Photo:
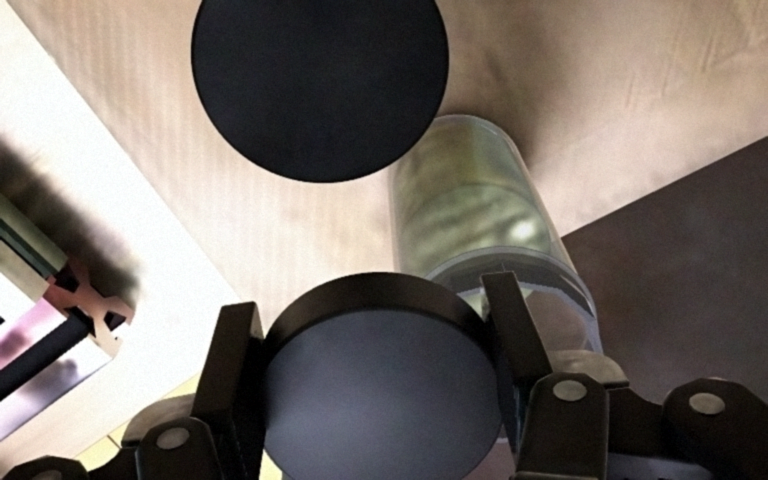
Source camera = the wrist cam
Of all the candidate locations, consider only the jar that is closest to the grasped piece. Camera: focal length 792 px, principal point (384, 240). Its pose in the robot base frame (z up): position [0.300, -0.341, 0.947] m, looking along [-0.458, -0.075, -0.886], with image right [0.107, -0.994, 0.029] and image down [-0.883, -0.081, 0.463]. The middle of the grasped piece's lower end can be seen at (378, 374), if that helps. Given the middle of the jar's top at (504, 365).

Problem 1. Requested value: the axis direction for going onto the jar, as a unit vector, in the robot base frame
[0.00, 0.00, -1.00]
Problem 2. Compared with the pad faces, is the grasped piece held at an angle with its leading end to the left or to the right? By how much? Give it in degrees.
0°
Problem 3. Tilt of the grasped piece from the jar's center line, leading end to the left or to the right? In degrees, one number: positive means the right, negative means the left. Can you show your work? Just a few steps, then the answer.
Leading end at (378, 374)
10 mm back along its center line: (379, 405)
If it were straight, that would be at (379, 405)
The difference has a component of 0.3 px to the right
At about 4.99 px/mm, that's 0.3 / 4.99 = 0.1 mm
Its rear end leans asin(0.1 / 10) = 1° that way, so its leading end points to the left
Answer: -1
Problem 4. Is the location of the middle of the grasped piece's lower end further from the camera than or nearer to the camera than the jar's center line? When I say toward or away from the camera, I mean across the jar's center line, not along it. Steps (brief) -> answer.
Leading end at (378, 374), jar at (504, 365)
Gap along the axis ≈ 6.6 mm
Pushed straight on, it lands at (377, 356)
Its miss has a component of 28.0 px nearer to the camera
Scale that way ≈ 3.7 px/mm
Offset = 28.0 / 3.7 = 7.6 mm
Answer: Nearer
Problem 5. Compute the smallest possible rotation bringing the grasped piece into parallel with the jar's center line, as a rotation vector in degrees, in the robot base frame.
[0, 0, 0]
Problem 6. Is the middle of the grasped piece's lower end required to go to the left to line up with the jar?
No
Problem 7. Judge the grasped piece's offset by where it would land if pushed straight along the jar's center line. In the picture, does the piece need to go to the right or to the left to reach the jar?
It needs to go to the right.
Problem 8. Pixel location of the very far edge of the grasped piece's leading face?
(396, 463)
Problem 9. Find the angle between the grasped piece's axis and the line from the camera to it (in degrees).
37°
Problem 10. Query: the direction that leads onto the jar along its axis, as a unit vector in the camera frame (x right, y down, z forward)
[-0.03, -0.46, 0.89]
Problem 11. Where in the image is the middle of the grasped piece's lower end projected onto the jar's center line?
(509, 384)
